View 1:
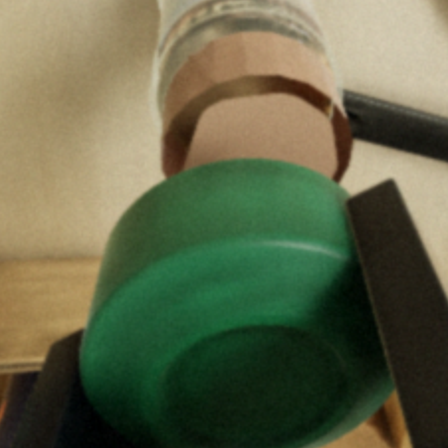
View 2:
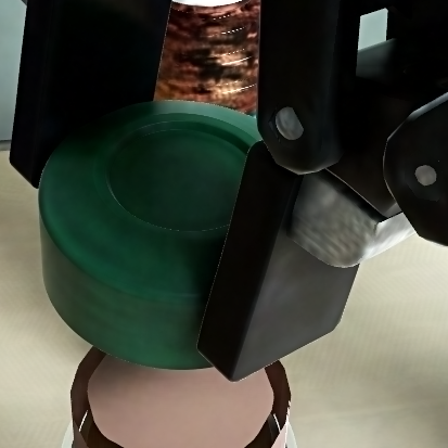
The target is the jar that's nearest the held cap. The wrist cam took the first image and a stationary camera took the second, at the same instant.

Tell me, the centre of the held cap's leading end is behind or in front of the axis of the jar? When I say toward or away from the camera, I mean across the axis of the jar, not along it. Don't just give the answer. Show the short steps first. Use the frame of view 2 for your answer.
View 2: leading end at (176, 265), jar at (181, 389)
View 1: leading end at (241, 269), jar at (260, 161)
Let g be the gap along the axis, d the offset away from view 2's camera, and s the offset to the right in view 2
s ≈ -1.0 mm
In view 2 it looks 18.4 mm out along the axis: 0.61 g + 0.8 d = 18.4
In view 1 it looks 15.1 mm out along the axis: 0.65 g - 0.23 d - 0.73 s = 15.1
Solving: g = 23.8 mm, d = 4.8 mm
=> Behind

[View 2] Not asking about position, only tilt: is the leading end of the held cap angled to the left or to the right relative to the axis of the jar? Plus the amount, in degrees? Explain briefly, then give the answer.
Leading end at (176, 265)
10 mm back along its center line: (181, 219)
If it were straight, that would be at (176, 219)
The difference has a component of 4.3 px to the right
At about 6.82 px/mm, that's 4.3 / 6.82 = 0.6 mm
Its rear end leans asin(0.6 / 10) = 3° that way, so its leading end points to the left
=> Left, 3°

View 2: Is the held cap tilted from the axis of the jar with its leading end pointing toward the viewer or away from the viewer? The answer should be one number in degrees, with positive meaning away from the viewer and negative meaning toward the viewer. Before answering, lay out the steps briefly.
If it were straight, the held cap would be seen about 43° from end-on
It's seen about 43° from end-on
Its rear end leans 43 - 43 = 0°
=> 0

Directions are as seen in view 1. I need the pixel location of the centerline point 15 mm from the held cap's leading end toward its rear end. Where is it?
(250, 360)

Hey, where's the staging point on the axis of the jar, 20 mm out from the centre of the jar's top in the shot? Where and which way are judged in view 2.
(182, 307)

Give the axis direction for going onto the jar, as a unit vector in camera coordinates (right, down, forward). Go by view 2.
[-0.06, 0.75, 0.66]

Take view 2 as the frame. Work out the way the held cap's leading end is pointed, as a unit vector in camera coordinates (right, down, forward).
[-0.12, 0.75, 0.65]

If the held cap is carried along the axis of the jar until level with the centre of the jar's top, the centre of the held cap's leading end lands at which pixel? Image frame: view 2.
(175, 365)

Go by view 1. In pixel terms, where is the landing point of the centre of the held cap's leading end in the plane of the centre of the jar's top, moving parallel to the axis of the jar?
(233, 163)

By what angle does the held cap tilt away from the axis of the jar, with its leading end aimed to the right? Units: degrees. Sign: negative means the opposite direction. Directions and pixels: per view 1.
-1
